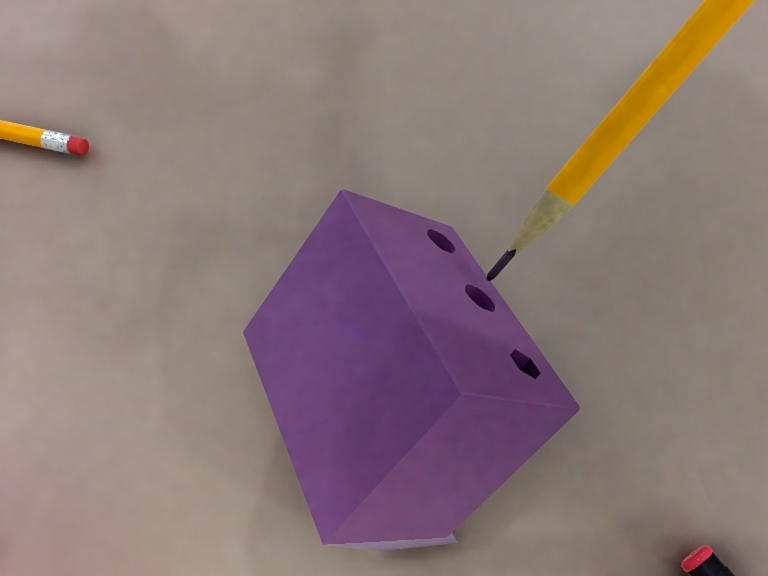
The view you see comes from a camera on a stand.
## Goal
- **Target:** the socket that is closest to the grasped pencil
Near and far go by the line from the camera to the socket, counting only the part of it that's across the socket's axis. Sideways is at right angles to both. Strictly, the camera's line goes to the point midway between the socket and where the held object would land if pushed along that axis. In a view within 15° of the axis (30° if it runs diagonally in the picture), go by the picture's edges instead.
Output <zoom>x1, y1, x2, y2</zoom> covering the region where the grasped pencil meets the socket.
<zoom>420, 180, 600, 360</zoom>
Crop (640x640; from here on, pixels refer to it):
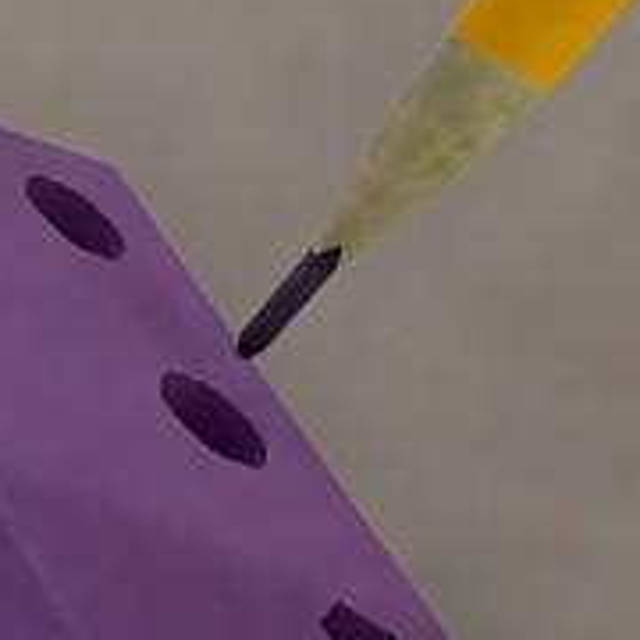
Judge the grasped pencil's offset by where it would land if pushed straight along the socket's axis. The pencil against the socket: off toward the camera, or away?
away
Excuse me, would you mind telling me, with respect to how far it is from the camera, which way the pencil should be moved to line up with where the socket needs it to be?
Nearer the camera
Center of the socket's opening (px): (213, 419)
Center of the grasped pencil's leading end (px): (240, 355)
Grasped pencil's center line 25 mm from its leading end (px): (487, 68)
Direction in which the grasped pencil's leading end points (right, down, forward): [-0.56, 0.71, 0.43]
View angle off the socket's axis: 69°
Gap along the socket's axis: 2.7 mm
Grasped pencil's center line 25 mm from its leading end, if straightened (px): (487, 68)
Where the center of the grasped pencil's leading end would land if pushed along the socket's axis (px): (215, 385)
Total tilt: 0°
